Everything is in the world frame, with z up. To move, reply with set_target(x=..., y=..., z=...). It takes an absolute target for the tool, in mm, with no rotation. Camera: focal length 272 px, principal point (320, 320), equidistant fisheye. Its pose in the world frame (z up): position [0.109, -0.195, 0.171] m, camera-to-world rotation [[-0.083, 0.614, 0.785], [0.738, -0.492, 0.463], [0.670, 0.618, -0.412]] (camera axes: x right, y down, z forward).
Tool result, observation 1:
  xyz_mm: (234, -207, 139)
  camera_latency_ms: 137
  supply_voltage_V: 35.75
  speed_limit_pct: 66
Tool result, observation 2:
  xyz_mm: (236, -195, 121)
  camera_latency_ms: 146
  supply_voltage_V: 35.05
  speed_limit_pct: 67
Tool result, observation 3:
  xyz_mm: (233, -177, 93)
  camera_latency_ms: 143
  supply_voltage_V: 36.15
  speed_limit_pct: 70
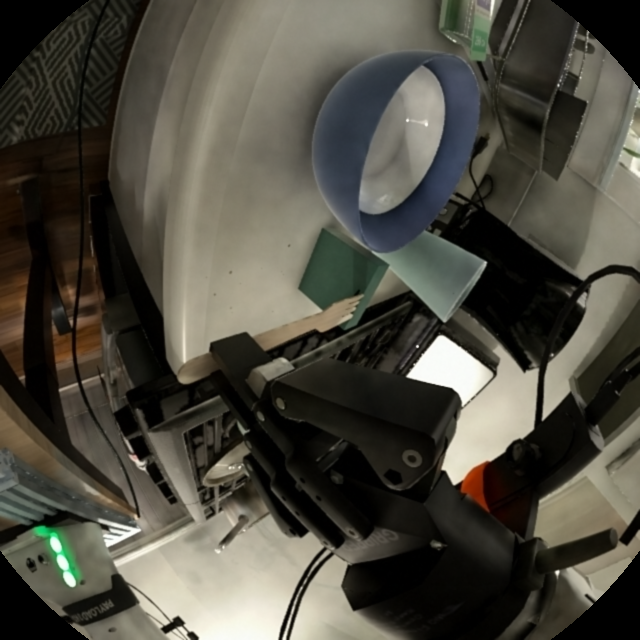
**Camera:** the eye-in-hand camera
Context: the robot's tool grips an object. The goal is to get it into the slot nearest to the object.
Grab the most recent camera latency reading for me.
143 ms

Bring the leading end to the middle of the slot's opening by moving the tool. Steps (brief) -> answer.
Now at (233, -177, 93)
Move by (2, 1, -7)
x: 233 + 2 = 235
y: -177 + 1 = -176
z: 93 - 7 = 86
Answer: set_target(x=235, y=-176, z=86)

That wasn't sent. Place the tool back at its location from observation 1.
set_target(x=234, y=-207, z=139)
